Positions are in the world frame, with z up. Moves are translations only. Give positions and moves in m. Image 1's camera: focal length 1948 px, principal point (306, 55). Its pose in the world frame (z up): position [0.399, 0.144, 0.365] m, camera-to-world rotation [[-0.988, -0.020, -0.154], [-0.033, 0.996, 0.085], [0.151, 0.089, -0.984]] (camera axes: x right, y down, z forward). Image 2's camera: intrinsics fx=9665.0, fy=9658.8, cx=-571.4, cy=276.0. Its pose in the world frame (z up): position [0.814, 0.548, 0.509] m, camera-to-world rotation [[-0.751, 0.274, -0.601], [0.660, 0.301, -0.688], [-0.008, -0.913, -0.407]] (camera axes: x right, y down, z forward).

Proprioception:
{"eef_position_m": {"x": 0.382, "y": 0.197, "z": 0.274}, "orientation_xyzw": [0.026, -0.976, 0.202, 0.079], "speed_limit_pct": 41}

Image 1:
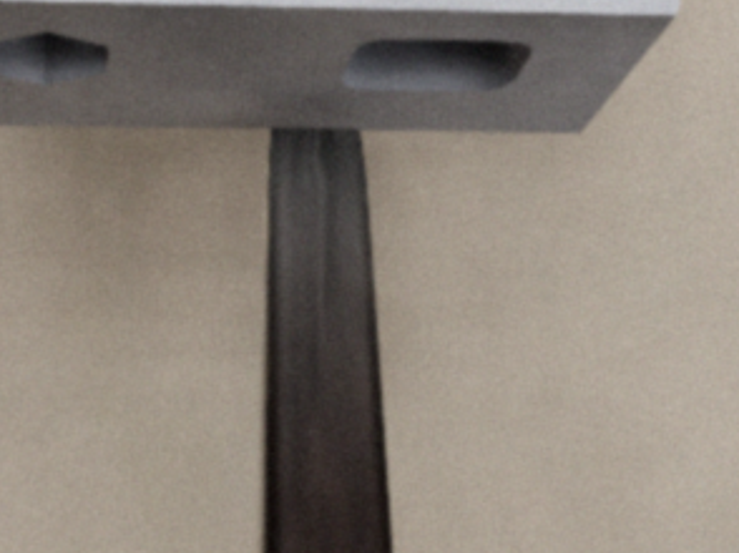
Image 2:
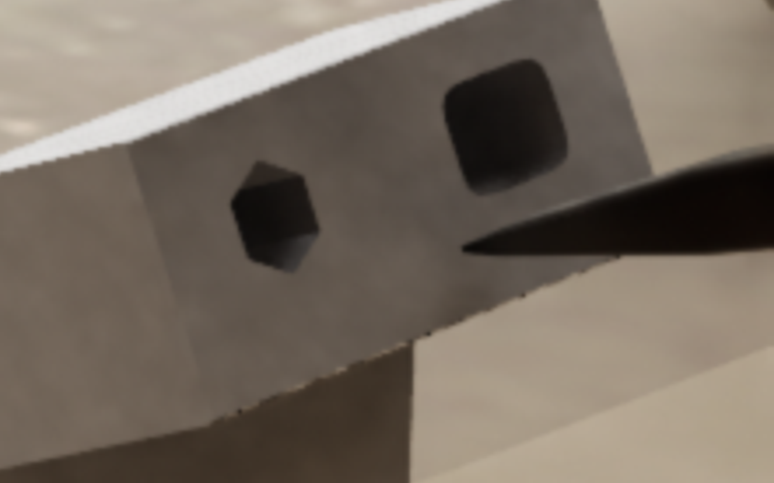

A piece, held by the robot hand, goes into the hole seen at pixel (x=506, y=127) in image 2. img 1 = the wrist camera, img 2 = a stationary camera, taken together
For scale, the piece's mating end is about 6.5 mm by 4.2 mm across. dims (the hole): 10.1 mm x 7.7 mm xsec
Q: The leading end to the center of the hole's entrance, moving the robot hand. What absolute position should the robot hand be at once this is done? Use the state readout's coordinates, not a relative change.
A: {"x": 0.376, "y": 0.193, "z": 0.279}
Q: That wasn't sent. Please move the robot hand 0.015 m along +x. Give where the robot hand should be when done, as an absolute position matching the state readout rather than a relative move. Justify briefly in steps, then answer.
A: Now at {"x": 0.382, "y": 0.197, "z": 0.274}
Move by {"x": 0.015, "y": 0.000, "z": 0.000}
x: 0.382 + 0.015 = 0.397
y: 0.197 + 0.000 = 0.197
z: 0.274 + 0.000 = 0.274
Final answer: {"x": 0.397, "y": 0.197, "z": 0.274}
